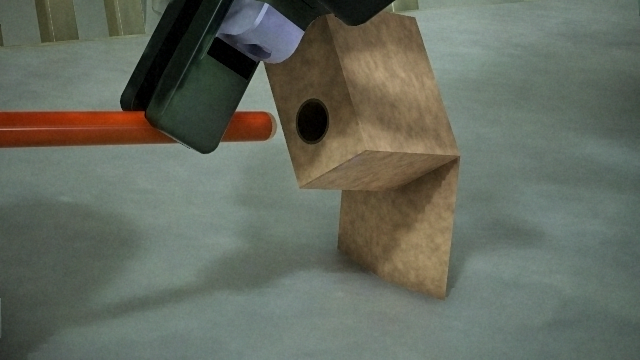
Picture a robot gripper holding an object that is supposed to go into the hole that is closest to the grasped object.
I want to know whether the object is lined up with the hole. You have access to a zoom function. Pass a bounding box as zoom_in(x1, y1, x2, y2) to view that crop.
zoom_in(220, 60, 350, 190)
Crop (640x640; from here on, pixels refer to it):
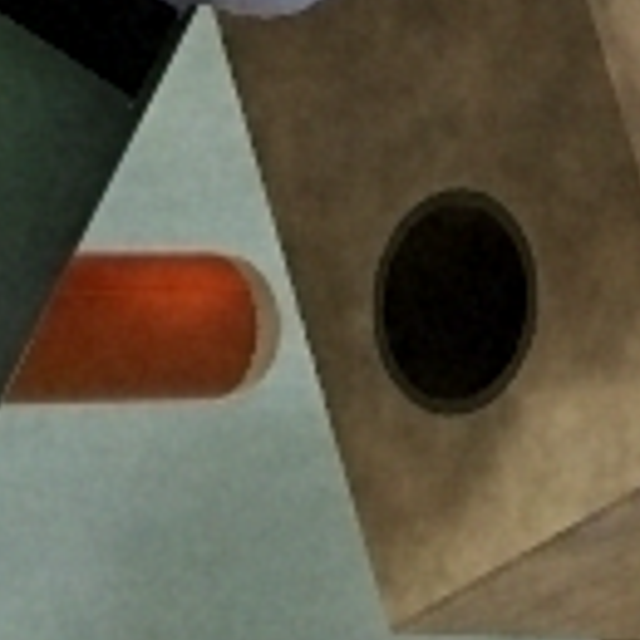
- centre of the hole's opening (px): (454, 302)
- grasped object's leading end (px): (240, 326)
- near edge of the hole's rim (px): (526, 307)
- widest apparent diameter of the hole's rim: 196 px
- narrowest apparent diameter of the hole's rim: 142 px
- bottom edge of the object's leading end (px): (238, 399)
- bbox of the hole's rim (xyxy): [383, 204, 526, 400]
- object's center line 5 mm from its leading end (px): (174, 327)
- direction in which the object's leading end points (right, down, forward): [0.70, -0.04, 0.71]
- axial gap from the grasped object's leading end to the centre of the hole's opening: 16.7 mm
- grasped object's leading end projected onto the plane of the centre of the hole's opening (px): (447, 341)

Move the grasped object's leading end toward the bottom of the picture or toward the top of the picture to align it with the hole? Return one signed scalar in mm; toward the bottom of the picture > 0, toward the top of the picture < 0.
-2.3

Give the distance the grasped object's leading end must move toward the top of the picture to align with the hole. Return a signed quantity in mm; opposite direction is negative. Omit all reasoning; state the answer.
2.3
